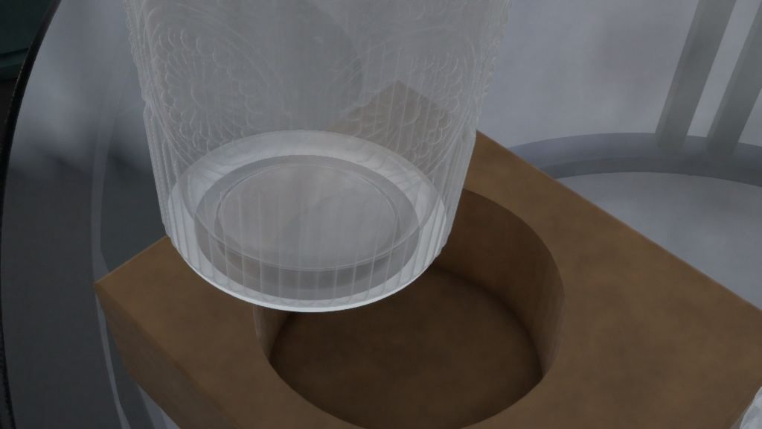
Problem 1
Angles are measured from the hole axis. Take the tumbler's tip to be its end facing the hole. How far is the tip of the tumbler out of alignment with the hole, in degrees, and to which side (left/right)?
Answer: 5 degrees, left

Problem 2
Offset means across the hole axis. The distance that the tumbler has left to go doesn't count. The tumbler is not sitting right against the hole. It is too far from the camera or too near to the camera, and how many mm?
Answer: Too far from the camera, by 18.2 mm.

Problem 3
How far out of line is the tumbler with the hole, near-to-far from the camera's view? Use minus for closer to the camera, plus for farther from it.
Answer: +18.2 mm

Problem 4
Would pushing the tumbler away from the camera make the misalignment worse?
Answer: Yes

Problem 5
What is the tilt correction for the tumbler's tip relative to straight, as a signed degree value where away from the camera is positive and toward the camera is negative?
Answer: +9°

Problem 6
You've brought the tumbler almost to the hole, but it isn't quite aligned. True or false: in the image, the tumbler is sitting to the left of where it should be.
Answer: True

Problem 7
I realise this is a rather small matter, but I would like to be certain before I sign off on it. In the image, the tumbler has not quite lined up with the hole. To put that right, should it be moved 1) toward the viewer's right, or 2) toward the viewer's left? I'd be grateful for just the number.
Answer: 1

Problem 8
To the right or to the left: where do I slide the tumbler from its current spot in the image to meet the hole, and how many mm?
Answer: To the right, 23.7 mm
